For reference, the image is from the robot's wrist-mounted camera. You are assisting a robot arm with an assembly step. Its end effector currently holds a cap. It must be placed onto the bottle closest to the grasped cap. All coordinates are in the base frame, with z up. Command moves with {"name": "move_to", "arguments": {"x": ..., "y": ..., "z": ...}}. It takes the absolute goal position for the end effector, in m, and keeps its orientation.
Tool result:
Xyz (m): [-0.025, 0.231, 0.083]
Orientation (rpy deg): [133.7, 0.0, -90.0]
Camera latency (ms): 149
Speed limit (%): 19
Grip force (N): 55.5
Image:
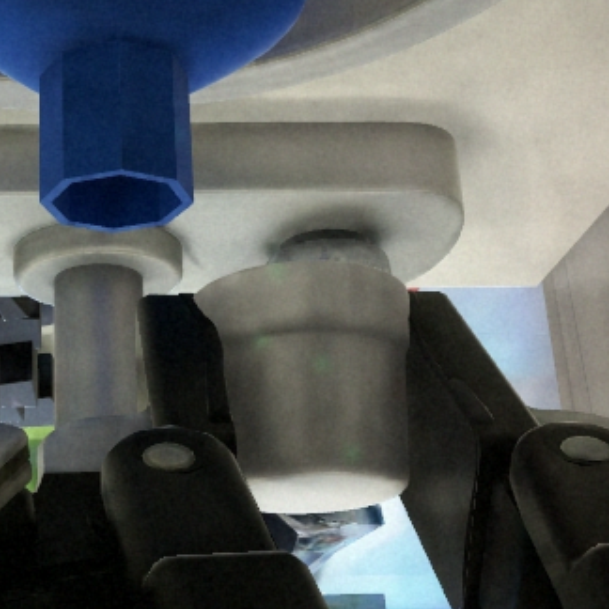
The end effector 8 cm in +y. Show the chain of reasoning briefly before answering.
Now at [-0.025, 0.231, 0.083]
Move by [0.000, 0.080, 0.000]
x: -0.025 + 0.000 = -0.025
y: 0.231 + 0.080 = 0.311
z: 0.083 + 0.000 = 0.083
Answer: {"name": "move_to", "arguments": {"x": -0.025, "y": 0.311, "z": 0.083}}
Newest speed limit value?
19%
